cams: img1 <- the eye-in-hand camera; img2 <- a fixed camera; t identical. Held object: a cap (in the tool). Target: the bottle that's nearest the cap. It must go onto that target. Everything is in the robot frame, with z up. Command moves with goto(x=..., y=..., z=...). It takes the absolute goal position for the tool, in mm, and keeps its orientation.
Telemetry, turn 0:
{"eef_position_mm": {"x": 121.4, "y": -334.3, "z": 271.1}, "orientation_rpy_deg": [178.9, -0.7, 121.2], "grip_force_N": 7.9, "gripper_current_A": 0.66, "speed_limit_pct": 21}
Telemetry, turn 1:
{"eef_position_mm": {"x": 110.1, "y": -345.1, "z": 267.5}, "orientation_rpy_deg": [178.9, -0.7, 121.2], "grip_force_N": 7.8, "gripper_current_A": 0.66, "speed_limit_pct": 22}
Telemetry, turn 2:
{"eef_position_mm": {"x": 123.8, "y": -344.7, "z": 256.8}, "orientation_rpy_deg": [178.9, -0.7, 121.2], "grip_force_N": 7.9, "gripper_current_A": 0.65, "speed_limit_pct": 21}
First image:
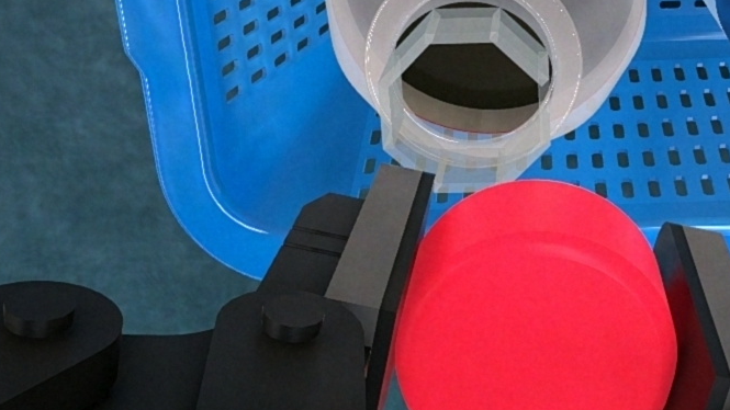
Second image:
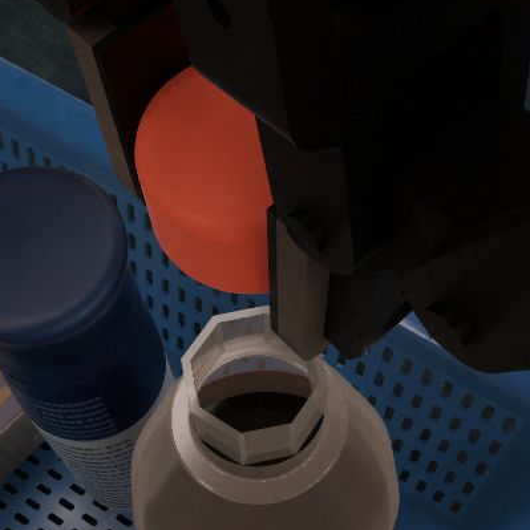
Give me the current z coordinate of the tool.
256.8 mm

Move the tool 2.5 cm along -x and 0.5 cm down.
goto(x=98.8, y=-344.7, z=251.8)
